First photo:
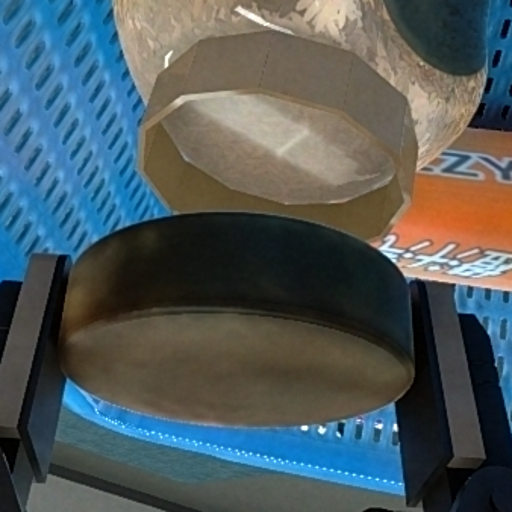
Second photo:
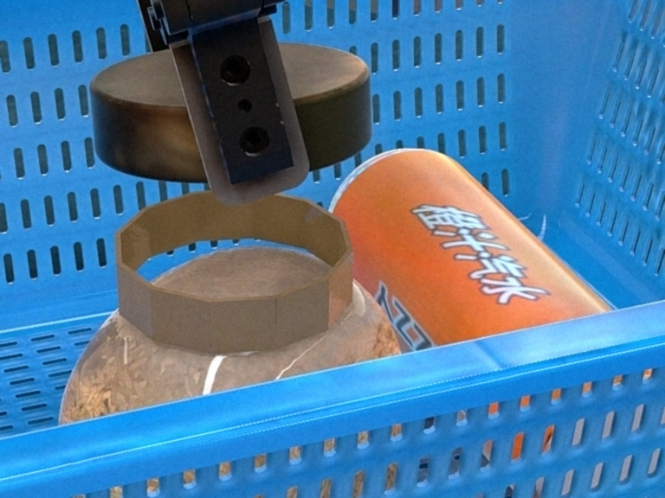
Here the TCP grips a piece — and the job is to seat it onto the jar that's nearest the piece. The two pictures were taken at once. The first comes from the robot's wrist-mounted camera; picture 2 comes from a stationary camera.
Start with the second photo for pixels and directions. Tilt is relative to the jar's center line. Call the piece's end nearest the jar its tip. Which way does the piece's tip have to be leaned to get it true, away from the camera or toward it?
Away
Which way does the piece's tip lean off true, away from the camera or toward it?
Toward
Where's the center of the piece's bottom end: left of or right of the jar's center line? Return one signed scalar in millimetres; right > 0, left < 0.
0.8
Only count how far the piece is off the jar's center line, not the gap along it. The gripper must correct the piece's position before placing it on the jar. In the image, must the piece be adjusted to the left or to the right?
To the left
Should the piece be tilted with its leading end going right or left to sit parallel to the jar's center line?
left
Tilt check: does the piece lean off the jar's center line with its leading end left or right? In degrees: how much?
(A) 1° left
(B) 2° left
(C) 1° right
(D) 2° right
D
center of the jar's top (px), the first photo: (268, 185)
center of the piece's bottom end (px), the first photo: (238, 297)
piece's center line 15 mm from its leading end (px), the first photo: (234, 369)
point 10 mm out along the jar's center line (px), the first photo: (258, 224)
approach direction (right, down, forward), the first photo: [0.22, -0.88, 0.43]
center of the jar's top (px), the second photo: (232, 242)
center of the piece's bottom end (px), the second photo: (234, 143)
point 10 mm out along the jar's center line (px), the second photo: (232, 205)
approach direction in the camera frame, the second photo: [-0.01, 0.88, 0.48]
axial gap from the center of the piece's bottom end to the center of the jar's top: 26.8 mm
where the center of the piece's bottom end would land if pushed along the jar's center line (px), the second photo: (236, 243)
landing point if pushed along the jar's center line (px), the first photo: (264, 186)
